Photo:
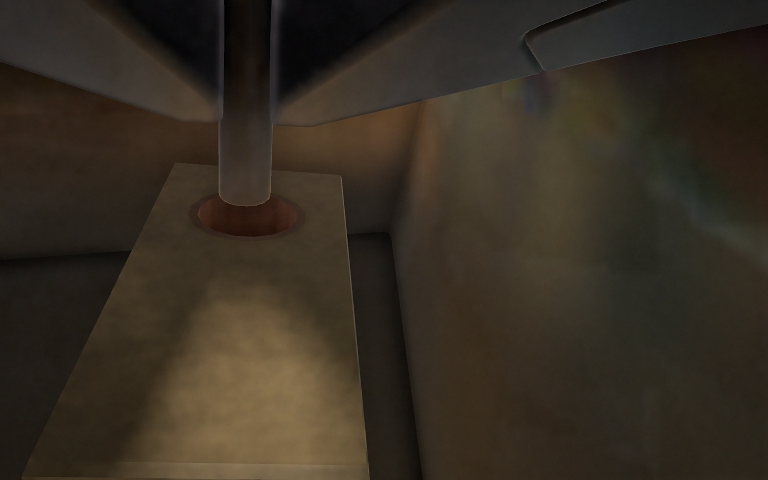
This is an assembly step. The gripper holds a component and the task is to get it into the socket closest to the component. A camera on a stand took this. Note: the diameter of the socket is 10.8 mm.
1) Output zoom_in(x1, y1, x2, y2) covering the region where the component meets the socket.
zoom_in(0, 0, 410, 410)
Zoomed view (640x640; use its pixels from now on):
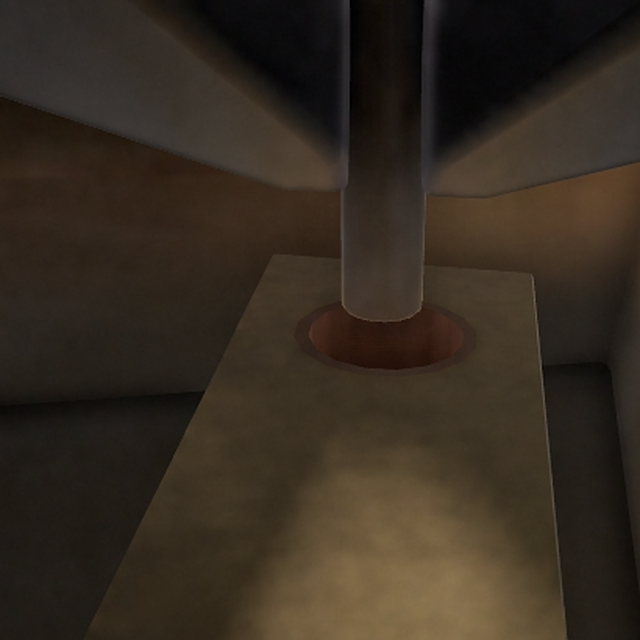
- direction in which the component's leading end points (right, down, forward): [-0.10, 0.91, 0.41]
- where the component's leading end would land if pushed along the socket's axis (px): (381, 337)
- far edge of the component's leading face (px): (382, 295)
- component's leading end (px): (382, 310)
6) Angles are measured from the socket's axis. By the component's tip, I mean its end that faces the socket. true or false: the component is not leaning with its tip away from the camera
true
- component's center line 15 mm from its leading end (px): (385, 93)
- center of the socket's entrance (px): (387, 333)
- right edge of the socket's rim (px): (464, 336)
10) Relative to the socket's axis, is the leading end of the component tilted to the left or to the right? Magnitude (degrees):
1° right
